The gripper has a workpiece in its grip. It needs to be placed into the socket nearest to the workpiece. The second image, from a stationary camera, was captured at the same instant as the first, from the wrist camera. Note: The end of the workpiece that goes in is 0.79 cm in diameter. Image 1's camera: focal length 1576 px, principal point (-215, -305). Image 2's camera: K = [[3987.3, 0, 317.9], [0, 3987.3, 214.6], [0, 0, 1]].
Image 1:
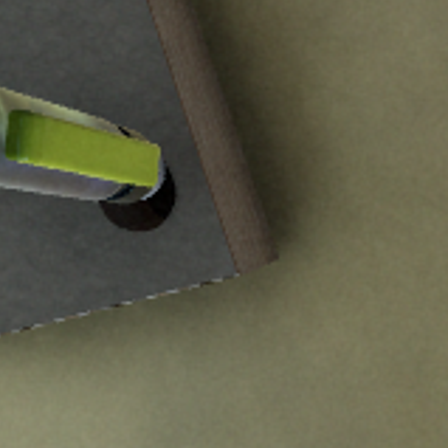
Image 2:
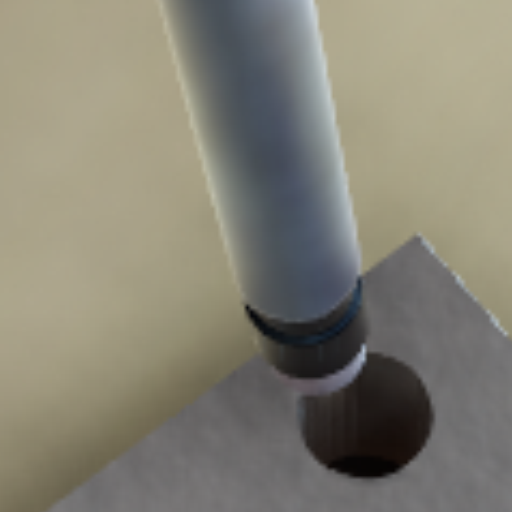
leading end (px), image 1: (136, 169)
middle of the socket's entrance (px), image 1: (135, 189)
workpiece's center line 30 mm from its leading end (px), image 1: (49, 148)
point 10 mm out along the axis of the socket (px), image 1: (111, 192)
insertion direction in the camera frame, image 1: [0.44, 0.24, 0.86]
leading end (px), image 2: (316, 351)
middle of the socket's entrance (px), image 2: (365, 414)
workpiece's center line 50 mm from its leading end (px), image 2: (247, 49)
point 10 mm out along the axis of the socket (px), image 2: (366, 361)
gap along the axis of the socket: 8.5 mm
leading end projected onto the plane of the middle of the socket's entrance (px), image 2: (317, 396)
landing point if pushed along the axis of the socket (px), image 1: (155, 167)
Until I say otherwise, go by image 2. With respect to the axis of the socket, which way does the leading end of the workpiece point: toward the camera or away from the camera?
away
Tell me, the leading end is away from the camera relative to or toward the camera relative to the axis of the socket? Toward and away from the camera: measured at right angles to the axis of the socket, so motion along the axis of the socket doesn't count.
away
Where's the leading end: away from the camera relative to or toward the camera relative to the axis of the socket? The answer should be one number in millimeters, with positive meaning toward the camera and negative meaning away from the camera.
-1.3
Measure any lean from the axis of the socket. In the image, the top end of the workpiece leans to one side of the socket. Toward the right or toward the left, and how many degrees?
Toward the left, 4°
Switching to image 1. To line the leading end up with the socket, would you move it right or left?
left
